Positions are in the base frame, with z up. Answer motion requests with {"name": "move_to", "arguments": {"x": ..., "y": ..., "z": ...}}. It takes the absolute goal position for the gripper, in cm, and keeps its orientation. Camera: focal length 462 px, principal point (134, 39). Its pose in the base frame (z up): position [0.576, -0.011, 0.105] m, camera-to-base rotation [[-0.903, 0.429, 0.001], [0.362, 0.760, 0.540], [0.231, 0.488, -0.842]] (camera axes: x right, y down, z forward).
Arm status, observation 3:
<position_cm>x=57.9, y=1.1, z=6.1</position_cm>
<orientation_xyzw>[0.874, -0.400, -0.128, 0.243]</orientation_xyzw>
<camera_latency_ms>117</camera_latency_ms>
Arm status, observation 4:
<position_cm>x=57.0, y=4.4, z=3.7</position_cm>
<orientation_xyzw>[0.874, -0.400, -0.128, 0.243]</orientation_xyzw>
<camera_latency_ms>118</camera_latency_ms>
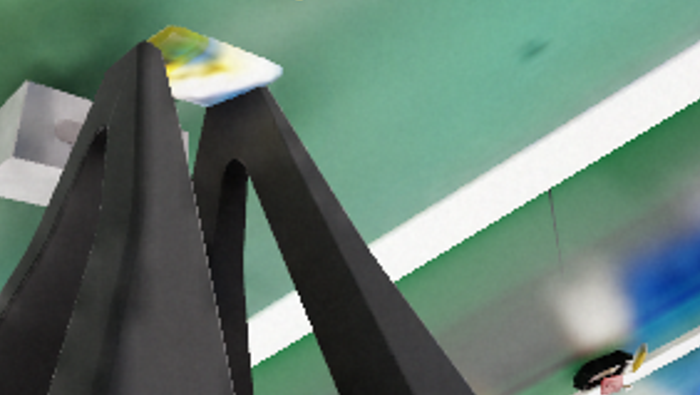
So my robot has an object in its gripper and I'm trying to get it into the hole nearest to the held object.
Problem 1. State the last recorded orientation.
[0.874, -0.400, -0.128, 0.243]
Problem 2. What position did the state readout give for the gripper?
x=57.0, y=4.4, z=3.7
